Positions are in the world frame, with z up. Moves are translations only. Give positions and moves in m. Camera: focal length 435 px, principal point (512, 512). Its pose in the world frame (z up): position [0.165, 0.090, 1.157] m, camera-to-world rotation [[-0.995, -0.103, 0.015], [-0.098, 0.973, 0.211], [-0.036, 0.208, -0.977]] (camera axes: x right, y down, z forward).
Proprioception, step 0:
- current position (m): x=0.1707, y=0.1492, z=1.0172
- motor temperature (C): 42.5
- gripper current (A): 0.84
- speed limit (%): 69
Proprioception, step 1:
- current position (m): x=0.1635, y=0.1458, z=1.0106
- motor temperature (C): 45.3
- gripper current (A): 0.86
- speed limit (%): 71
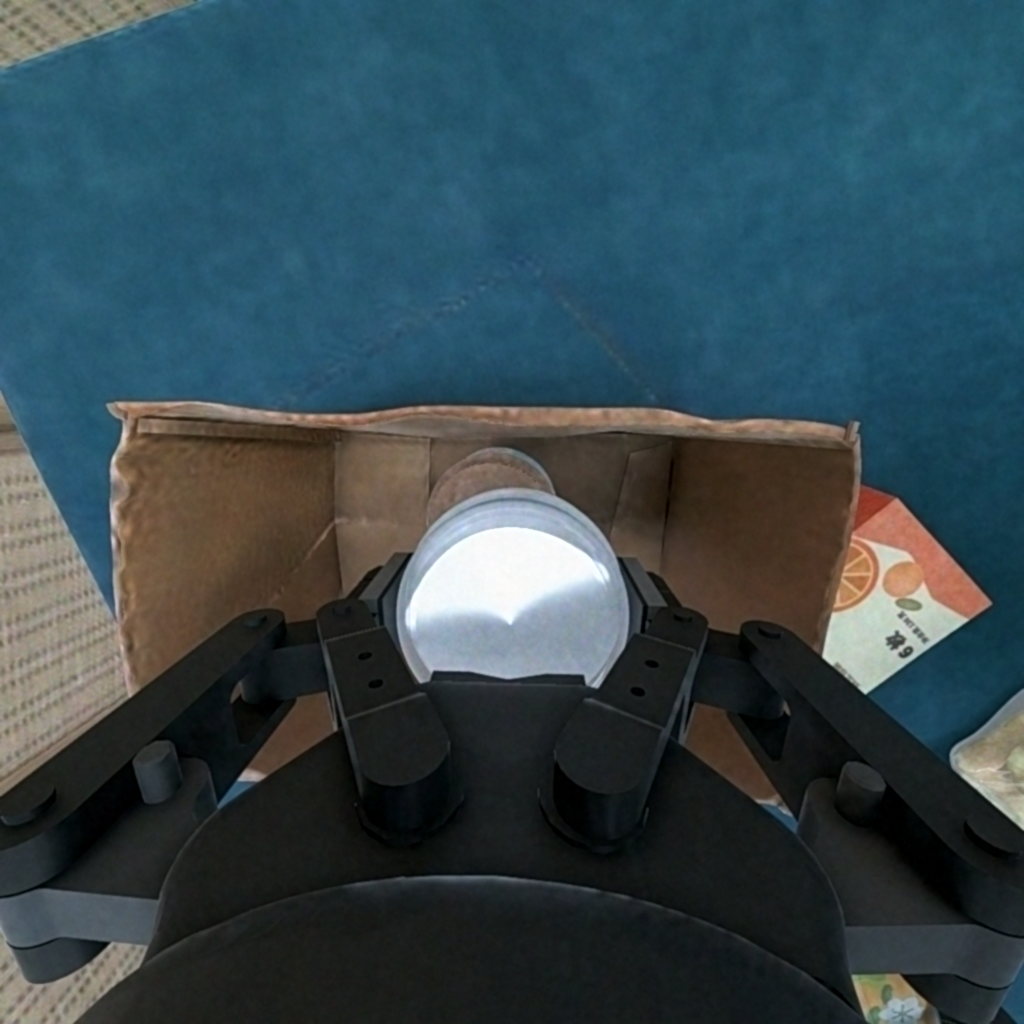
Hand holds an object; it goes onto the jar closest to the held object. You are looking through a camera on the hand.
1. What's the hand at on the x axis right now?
0.1635 m
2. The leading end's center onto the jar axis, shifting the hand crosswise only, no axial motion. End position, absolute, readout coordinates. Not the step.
x=0.1773, y=0.1397, z=1.0106
